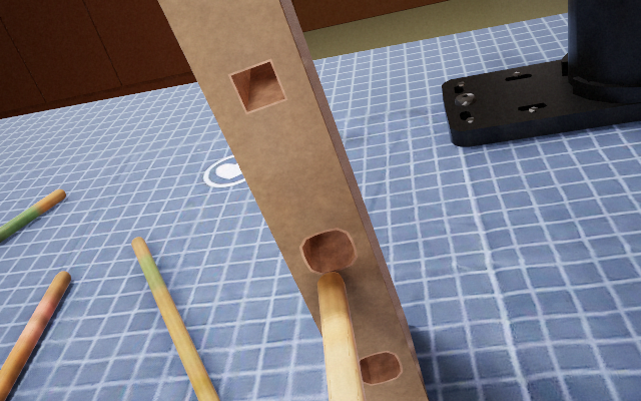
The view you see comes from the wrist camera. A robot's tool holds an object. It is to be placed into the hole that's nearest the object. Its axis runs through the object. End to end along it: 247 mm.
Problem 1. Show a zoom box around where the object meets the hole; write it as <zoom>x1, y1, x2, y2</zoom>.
<zoom>240, 220, 420, 400</zoom>
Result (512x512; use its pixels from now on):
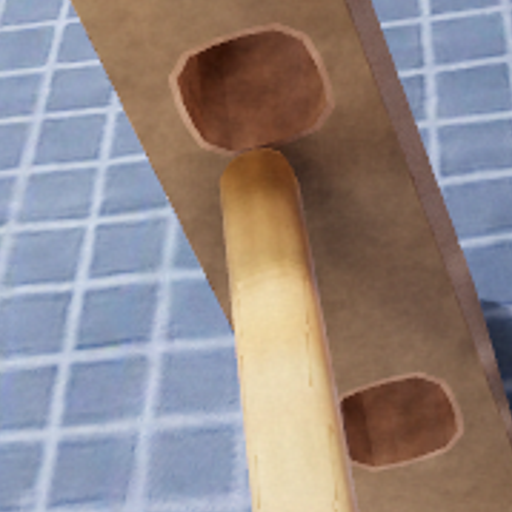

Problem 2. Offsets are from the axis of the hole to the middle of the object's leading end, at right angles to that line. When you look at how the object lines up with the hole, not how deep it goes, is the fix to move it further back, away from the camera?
No

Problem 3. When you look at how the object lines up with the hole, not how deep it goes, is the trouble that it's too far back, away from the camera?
Yes

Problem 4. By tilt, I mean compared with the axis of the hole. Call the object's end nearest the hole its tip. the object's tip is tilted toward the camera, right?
no

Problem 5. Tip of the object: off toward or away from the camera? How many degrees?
Away, 9°
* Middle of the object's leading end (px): (257, 171)
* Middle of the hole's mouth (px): (252, 91)
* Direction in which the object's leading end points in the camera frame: [-0.06, -0.40, 0.91]
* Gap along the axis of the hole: 2 mm
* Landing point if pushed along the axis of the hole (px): (256, 158)
